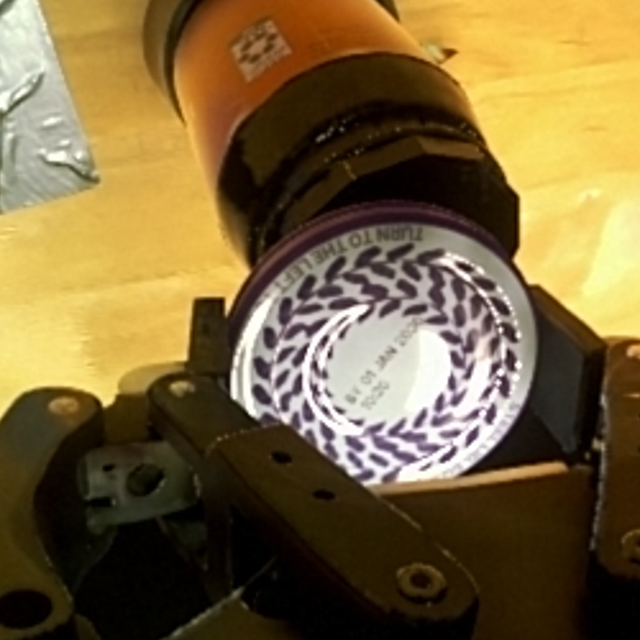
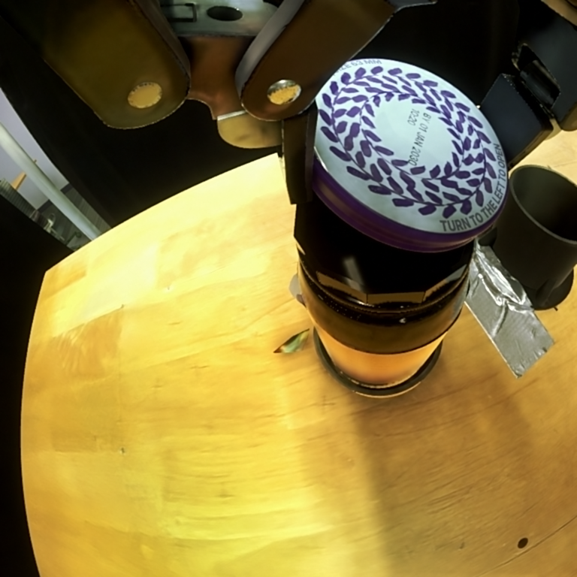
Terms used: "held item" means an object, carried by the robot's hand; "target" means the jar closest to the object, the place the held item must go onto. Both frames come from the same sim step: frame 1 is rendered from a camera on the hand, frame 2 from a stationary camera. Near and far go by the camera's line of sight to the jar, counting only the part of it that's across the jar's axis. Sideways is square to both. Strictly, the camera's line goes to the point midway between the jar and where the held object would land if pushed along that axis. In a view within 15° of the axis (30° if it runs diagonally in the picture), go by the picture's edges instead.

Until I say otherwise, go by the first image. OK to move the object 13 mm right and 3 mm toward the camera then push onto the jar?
No. Tilt the object's back end 25 deg away from the camera, pivoting on its leading end. Then make that move, and push it straight on.
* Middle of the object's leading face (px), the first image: (380, 354)
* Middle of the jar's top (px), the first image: (405, 268)
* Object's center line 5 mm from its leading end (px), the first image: (385, 364)
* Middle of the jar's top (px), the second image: (385, 209)
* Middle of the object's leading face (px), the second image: (405, 146)
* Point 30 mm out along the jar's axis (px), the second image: (382, 125)
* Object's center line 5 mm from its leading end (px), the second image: (411, 136)
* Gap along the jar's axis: 16 mm
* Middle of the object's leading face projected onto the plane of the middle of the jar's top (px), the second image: (404, 184)
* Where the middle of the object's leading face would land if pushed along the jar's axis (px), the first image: (355, 303)
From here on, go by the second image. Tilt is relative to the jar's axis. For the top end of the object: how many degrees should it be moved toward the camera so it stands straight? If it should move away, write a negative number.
-16°
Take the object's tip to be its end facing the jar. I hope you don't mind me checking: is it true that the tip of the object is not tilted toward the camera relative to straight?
Yes
